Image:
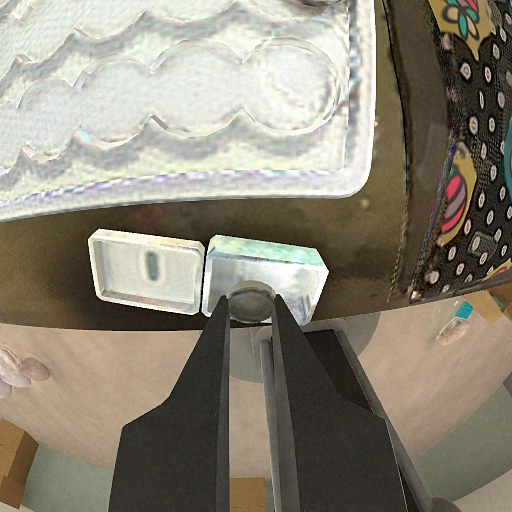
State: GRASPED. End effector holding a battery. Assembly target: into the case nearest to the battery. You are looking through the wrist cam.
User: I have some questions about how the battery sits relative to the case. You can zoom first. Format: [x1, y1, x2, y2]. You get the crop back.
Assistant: [110, 130, 370, 390]
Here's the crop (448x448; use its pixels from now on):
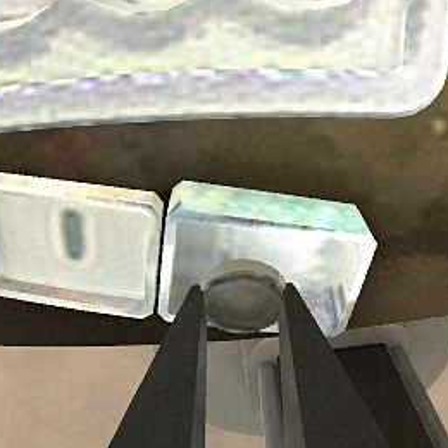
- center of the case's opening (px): (264, 280)
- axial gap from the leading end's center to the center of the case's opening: 1.2 mm
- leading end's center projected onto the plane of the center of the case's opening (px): (242, 282)

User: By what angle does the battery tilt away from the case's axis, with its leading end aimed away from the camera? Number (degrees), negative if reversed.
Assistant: -8
